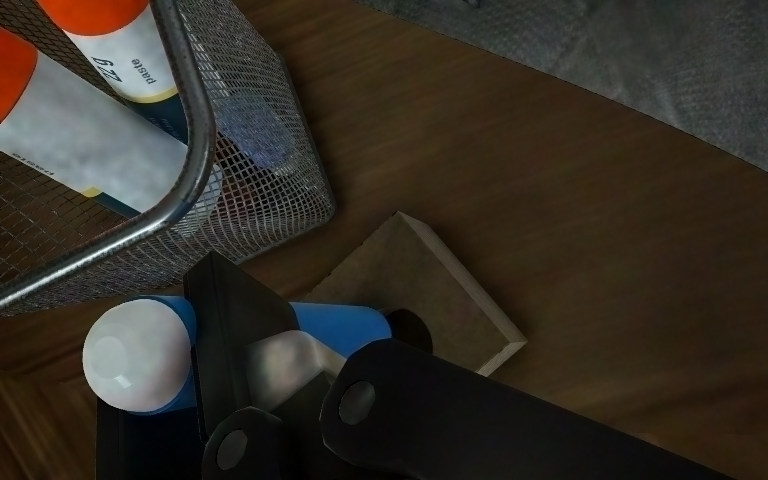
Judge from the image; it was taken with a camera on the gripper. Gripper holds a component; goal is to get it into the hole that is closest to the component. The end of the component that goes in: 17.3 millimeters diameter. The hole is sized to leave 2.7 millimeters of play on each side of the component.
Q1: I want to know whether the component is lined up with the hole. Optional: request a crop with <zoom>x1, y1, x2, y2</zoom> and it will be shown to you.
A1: <zoom>270, 250, 480, 460</zoom>
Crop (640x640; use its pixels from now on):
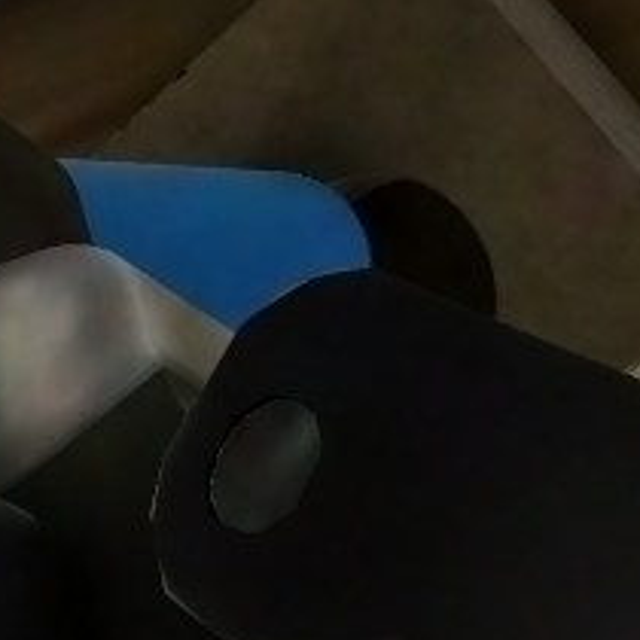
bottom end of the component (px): [281, 267]
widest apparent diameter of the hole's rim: 256 px
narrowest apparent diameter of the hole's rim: 239 px

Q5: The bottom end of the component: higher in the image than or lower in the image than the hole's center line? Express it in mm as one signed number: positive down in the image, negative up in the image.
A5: -3

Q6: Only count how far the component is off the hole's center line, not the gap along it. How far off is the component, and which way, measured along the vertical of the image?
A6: 3 mm toward the top

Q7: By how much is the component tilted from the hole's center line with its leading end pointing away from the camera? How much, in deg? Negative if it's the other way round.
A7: 0

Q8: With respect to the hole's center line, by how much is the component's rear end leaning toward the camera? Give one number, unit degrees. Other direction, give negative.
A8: 0
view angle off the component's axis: 20°
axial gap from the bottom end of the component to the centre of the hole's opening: 4 mm
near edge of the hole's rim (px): [496, 293]

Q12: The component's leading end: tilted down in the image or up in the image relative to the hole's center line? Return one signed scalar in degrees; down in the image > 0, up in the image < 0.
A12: -1
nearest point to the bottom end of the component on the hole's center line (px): [359, 300]

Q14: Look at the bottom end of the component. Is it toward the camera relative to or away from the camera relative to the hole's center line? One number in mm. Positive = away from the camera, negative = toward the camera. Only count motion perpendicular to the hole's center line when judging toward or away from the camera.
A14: 7

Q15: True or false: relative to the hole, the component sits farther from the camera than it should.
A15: True
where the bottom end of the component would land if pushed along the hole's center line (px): [296, 267]
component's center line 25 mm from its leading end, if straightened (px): [170, 271]
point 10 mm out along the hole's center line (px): [337, 302]
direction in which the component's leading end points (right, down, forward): [0.32, 0.09, 0.94]
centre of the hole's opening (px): [373, 299]
